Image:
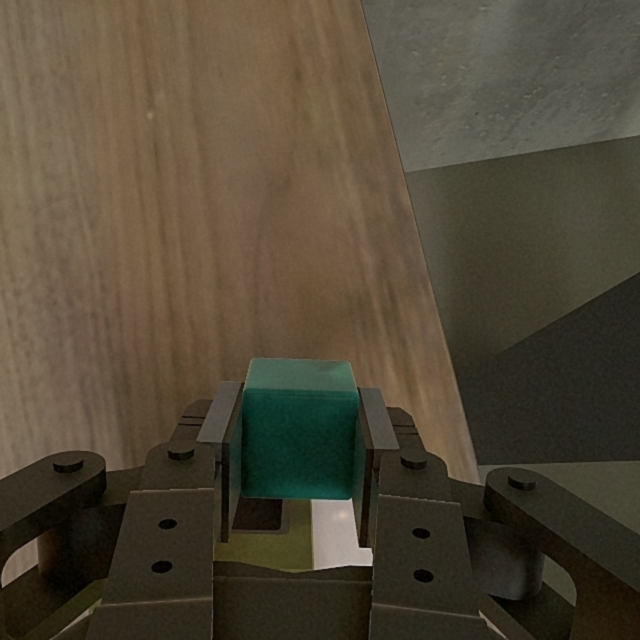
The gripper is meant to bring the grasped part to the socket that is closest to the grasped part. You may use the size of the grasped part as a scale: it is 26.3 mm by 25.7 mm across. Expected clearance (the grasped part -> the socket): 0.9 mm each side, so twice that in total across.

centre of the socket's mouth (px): (226, 503)
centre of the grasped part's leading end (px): (296, 474)
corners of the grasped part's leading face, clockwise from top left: (248, 450), (345, 453), (353, 502), (239, 499)
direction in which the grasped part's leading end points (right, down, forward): [-0.05, 0.97, 0.24]
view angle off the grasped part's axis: 62 deg
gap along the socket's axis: 0.007 m
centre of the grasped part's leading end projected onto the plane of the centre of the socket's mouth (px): (295, 502)
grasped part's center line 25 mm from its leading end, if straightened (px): (300, 377)
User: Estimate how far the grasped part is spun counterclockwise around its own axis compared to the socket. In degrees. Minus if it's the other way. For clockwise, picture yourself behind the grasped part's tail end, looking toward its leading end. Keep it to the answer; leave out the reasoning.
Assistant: 1
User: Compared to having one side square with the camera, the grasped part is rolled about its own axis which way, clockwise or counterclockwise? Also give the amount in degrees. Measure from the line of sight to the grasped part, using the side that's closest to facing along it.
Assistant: counterclockwise, 1 deg
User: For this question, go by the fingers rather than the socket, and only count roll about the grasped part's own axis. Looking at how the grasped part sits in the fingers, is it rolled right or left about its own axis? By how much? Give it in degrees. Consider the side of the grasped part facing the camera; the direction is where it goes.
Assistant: right, 1 deg
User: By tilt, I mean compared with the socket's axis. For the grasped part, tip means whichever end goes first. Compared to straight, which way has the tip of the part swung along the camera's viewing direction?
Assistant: Away from the camera
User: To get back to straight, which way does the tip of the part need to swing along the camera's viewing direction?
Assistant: Toward the camera
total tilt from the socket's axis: 6 deg
